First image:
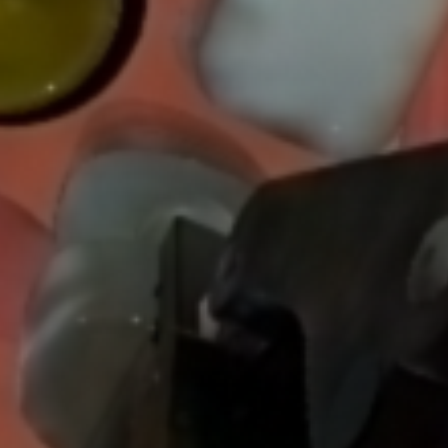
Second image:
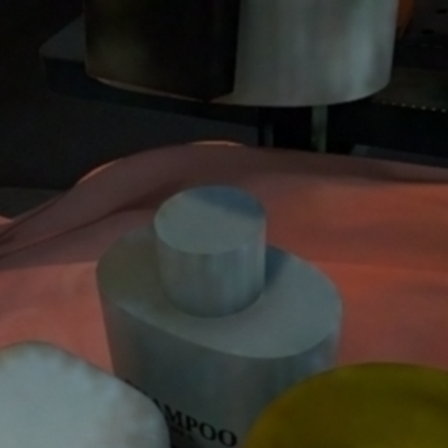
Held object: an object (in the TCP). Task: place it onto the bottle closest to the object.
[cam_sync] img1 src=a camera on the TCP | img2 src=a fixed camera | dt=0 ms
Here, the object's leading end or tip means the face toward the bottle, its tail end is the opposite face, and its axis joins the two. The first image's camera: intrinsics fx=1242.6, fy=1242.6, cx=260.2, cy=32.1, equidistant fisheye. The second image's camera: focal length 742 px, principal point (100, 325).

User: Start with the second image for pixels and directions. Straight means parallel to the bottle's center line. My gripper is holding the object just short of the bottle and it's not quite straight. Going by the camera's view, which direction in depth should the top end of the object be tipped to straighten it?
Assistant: Toward the camera
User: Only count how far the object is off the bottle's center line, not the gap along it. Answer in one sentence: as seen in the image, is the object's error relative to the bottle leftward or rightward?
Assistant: Its error is rightward.
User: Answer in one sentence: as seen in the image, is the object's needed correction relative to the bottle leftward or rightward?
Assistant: Its needed correction is leftward.
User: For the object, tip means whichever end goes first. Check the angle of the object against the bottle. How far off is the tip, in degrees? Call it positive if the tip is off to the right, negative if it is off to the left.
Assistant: -2°
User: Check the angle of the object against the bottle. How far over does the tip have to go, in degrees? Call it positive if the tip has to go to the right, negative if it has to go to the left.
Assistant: +2°
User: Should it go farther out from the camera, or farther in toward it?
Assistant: Farther in toward the camera, 6.3 mm.
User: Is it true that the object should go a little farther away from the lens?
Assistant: No
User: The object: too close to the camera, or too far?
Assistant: Too far
